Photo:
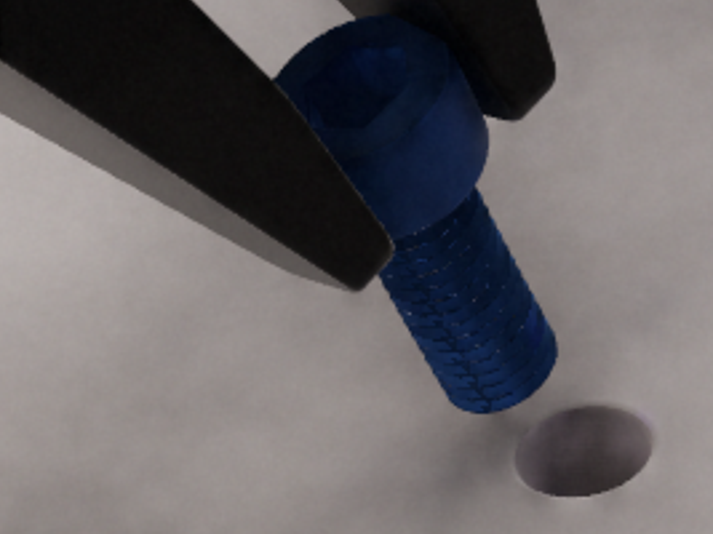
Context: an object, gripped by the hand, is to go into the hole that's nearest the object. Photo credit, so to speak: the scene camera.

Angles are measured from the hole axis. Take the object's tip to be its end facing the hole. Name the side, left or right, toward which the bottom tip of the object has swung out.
right
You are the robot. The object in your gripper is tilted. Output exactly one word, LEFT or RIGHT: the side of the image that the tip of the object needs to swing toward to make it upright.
LEFT
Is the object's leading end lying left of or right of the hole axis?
Left
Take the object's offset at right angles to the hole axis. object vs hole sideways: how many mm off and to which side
4 mm, left
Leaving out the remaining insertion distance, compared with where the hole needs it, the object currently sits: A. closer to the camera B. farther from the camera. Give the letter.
B
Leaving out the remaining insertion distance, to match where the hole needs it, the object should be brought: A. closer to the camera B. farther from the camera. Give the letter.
A
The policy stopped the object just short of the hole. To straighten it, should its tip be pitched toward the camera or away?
Its tip should be pitched toward the camera.
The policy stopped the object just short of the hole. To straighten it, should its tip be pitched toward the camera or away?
Its tip should be pitched toward the camera.
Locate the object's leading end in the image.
[502, 368]
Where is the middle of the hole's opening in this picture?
[583, 449]
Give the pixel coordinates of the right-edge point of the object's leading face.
[560, 347]
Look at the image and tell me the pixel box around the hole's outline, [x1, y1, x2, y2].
[516, 405, 649, 493]
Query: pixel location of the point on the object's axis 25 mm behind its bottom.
[369, 118]
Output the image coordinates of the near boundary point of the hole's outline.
[592, 491]
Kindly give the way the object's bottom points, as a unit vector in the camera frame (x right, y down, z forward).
[0.37, 0.64, 0.67]
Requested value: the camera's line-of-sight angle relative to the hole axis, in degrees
51°
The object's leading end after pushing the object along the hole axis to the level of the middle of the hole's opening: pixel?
[512, 417]
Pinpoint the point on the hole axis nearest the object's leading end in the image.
[573, 399]
